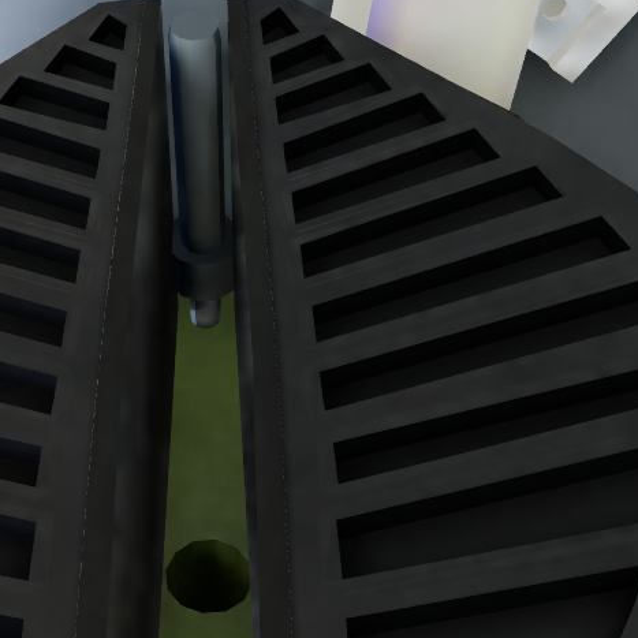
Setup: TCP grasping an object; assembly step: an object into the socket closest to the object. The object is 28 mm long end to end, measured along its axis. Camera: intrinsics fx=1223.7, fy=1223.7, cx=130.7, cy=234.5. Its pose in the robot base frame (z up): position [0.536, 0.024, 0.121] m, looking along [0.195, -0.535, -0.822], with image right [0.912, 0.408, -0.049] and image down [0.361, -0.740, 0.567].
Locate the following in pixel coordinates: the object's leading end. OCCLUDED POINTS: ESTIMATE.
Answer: [205, 315]
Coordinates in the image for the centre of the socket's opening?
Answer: [209, 575]
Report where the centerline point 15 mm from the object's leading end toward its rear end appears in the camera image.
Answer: [201, 176]
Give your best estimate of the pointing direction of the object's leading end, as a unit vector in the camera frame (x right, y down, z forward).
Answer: [0.06, 0.72, 0.69]
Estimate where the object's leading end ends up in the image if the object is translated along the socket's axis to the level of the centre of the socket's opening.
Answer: [205, 518]
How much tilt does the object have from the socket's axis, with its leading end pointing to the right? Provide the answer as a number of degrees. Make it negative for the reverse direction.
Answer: +1
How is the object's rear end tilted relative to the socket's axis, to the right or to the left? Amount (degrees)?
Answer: 1 degree left
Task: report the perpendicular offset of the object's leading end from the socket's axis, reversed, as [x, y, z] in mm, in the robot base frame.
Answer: [0.3, 0.1, 6.5]
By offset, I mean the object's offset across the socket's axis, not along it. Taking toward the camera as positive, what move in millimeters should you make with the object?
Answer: 6 mm
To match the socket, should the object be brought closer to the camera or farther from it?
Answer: Closer
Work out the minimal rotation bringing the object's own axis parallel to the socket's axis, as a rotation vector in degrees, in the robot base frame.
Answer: [-8, -4, -1]
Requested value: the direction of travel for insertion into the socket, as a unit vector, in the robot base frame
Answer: [0.44, -0.90, 0.00]
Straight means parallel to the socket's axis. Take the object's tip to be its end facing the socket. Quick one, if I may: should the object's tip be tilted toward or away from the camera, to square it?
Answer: Toward
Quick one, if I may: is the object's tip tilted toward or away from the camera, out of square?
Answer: Away
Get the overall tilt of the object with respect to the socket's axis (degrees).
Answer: 10
